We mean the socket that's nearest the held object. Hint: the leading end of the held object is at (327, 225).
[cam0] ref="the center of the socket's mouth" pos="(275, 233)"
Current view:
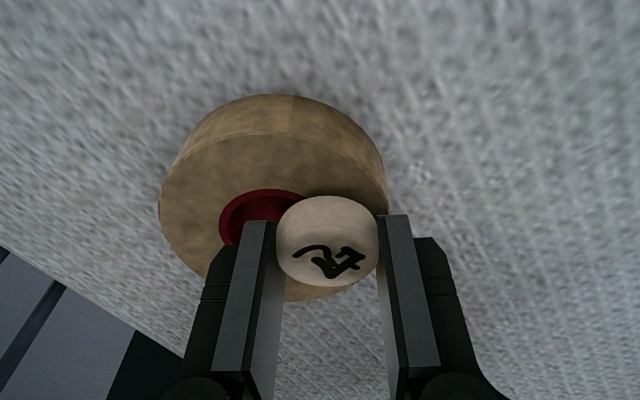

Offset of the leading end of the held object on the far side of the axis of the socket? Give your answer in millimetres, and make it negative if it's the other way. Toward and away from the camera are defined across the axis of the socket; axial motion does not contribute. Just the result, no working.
-9.1
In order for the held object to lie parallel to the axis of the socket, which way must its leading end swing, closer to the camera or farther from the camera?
Farther
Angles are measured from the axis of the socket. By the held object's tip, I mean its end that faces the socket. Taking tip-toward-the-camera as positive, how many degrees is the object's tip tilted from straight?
7.7 degrees
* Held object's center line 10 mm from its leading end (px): (327, 258)
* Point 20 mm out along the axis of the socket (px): (265, 293)
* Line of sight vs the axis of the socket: 45.3°
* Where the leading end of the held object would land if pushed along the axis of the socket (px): (328, 213)
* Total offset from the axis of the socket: 16.1 mm
